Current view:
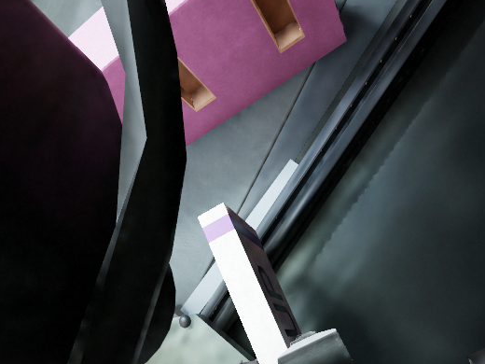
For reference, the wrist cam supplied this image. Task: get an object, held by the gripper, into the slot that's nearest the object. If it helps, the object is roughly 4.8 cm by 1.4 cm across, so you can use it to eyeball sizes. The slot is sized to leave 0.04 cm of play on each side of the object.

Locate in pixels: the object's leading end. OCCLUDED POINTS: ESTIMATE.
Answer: (229, 224)
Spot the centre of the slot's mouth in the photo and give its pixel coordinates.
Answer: (181, 80)
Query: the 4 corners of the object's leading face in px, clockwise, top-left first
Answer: (197, 216), (223, 201), (255, 229), (234, 241)
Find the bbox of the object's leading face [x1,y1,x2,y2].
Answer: [197, 201, 255, 241]
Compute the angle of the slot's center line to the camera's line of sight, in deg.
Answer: 46.7°
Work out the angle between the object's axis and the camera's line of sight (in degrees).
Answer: 66.4°
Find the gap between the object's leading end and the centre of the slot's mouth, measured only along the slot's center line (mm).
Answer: 98.2 mm
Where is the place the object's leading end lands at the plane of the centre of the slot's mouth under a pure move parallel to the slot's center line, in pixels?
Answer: (177, 70)
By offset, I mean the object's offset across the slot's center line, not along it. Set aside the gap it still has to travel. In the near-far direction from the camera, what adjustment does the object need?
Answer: Move it farther from the camera.
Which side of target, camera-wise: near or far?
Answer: Near.
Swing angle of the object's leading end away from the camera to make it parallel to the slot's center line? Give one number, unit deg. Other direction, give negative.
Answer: 0.9
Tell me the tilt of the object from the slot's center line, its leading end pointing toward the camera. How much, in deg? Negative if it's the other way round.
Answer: 0.9
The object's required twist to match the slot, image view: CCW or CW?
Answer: CCW
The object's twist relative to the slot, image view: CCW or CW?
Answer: CW
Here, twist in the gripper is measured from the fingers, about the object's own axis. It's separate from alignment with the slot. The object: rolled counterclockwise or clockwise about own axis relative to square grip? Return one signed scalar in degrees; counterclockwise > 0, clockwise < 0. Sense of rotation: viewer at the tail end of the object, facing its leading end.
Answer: 0.1
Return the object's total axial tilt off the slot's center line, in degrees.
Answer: 4.6°
